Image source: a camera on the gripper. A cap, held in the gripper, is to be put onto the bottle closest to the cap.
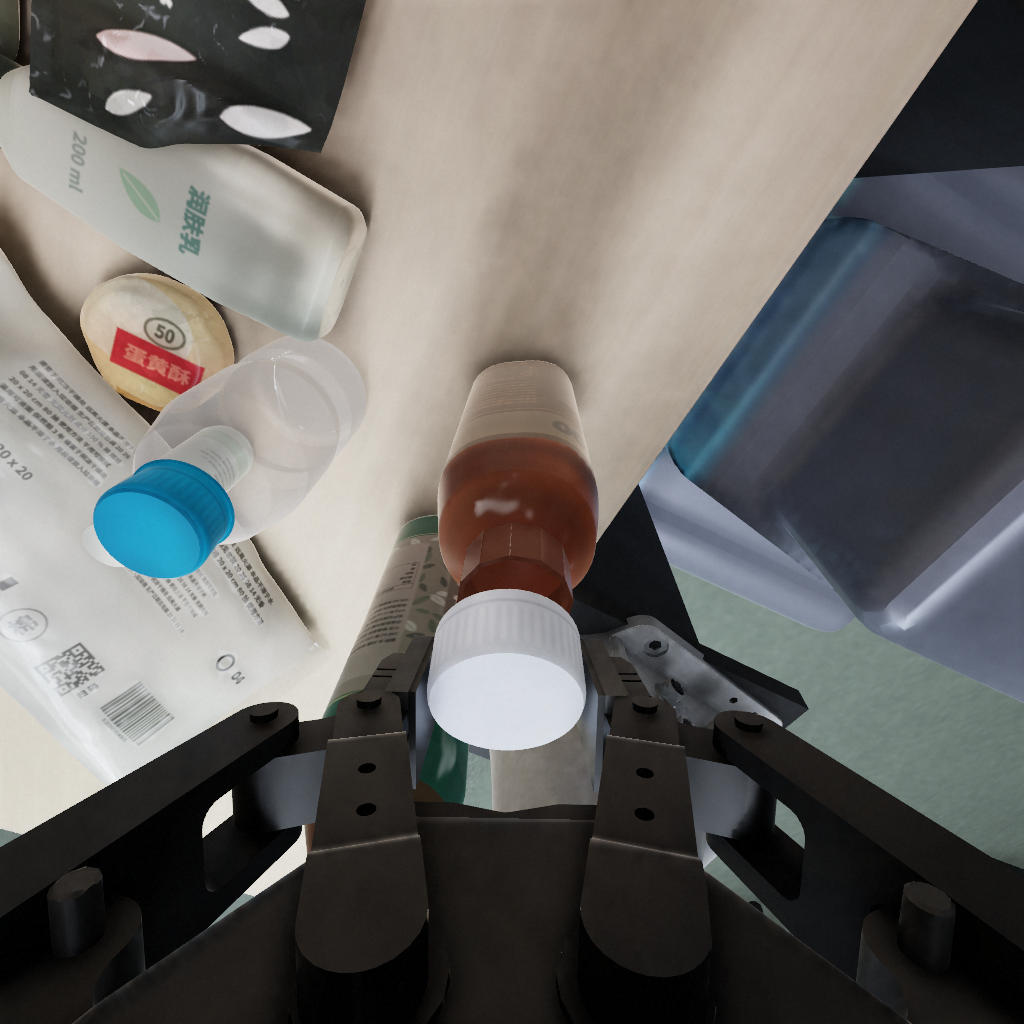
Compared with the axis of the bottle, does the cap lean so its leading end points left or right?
left

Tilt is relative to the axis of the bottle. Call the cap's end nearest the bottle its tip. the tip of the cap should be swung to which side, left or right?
right

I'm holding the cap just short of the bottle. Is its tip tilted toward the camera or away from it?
Toward the camera.

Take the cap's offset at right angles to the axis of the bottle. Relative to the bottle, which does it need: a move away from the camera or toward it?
toward

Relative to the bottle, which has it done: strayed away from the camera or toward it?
away
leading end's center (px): [507, 639]
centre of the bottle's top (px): [514, 603]
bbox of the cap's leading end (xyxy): [435, 585, 578, 685]
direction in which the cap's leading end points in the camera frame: [0.01, -0.56, 0.83]
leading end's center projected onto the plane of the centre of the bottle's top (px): [508, 614]
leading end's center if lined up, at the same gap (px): [513, 628]
